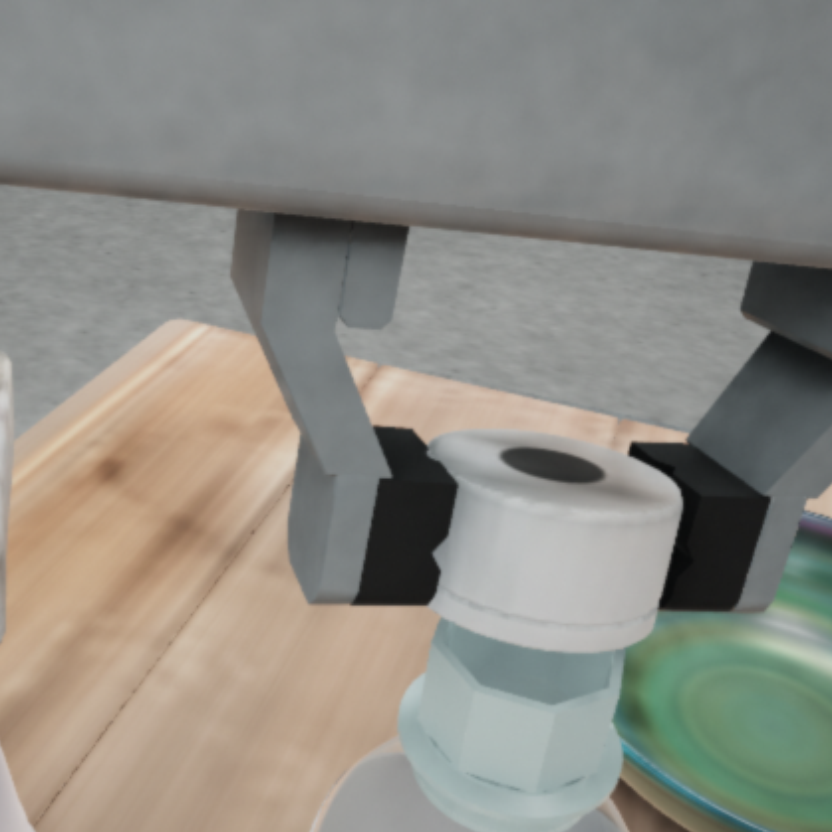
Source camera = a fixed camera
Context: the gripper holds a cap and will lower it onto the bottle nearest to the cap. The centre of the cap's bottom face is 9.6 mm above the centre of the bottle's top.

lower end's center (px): [525, 593]
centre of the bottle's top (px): [529, 644]
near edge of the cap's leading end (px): [512, 646]
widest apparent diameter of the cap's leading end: 258 px
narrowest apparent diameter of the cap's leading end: 97 px
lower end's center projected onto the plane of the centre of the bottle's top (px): [512, 652]
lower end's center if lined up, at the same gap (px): [542, 586]

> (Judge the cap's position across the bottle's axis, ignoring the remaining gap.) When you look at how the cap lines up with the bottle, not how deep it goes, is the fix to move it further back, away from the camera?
Yes

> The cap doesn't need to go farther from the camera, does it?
Yes, it does.

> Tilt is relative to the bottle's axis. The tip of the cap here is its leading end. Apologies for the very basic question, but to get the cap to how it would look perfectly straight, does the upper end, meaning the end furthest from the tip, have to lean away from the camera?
No

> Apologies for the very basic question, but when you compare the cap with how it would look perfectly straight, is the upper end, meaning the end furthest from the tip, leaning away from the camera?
Yes

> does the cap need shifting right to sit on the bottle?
yes

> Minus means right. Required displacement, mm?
-1.9 mm
